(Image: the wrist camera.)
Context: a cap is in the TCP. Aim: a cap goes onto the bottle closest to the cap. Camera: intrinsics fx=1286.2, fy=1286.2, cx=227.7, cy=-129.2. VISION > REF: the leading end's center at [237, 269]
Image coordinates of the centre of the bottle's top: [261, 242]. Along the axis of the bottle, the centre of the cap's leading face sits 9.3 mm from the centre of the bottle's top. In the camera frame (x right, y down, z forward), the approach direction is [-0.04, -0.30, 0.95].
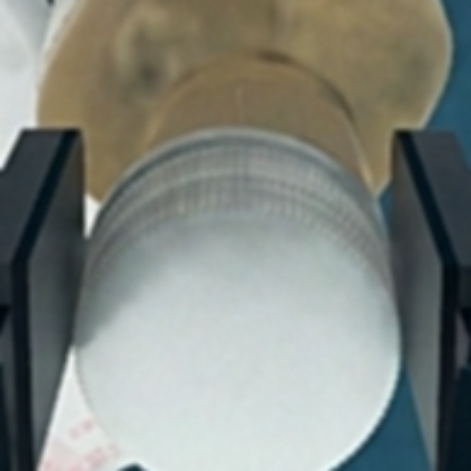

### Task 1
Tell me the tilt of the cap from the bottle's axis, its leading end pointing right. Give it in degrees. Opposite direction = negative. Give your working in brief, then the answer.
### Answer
Leading end at [237, 269]
10 mm back along its center line: [237, 313]
If it were straight, that would be at [241, 321]
The difference has a component of 3.9 px left
At about 8.64 px/mm, that's 3.9 / 8.64 = 0.5 mm
Its tail end leans asin(0.5 / 10) = 3° that way, so its leading end points right
Final answer: +3
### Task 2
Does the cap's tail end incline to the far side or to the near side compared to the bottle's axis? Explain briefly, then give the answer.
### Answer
If it were straight, the cap would be seen about 35° from end-on
It's seen about 29° from end-on
Its tail end leans 35 - 29 = 6° to the near side, so its leading end points to the far side
Final answer: near side
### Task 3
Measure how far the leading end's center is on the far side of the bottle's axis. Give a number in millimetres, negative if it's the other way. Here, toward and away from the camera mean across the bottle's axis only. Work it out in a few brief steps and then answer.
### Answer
Leading end at [237, 269], bottle at [261, 242]
Gap along the axis ≈ 9.3 mm
Pushed straight on, it lands at [233, 227]
Its miss has a component of 17.8 px to the near side
Scale that way ≈ 6.63 px/mm
Offset = 17.8 / 6.63 = 2.7 mm
Final answer: -2.7
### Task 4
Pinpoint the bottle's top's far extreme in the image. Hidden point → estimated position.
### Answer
[271, 344]
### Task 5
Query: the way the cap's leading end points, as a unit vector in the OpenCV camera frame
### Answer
[0.01, -0.20, 0.98]
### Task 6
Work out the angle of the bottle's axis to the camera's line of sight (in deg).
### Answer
34°
